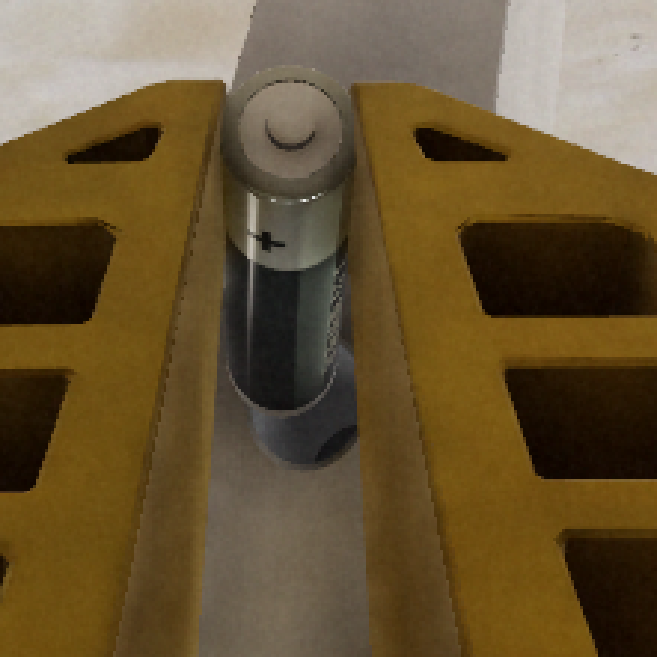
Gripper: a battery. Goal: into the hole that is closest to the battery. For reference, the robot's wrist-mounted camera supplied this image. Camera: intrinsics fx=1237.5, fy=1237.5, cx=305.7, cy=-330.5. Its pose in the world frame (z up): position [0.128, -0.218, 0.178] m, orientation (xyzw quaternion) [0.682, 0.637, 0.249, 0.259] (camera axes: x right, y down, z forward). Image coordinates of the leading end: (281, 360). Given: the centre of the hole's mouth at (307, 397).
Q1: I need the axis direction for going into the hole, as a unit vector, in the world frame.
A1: [0.99, 0.15, 0.00]

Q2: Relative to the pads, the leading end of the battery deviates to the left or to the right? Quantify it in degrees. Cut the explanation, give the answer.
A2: Left, 0.8°

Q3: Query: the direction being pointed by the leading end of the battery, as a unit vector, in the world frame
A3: [1.00, -0.09, 0.00]

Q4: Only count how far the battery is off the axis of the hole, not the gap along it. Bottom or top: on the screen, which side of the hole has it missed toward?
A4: top

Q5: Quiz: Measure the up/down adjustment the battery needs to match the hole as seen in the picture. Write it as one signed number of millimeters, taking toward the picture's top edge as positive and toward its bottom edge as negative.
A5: -2.0 mm

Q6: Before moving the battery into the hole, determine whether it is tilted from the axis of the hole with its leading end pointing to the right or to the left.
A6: Left

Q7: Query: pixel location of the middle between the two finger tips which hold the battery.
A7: (288, 145)

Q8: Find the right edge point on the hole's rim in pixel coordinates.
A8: (364, 393)

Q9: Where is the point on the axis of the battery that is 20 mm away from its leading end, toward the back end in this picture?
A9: (285, 268)

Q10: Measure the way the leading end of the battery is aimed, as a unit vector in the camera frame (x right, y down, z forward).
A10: [-0.03, 0.75, 0.67]

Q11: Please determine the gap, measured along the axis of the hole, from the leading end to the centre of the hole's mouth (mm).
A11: 3.7 mm

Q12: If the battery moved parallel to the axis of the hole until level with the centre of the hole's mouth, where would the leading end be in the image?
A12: (290, 374)

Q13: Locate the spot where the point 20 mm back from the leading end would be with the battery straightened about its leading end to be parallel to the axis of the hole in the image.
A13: (226, 272)
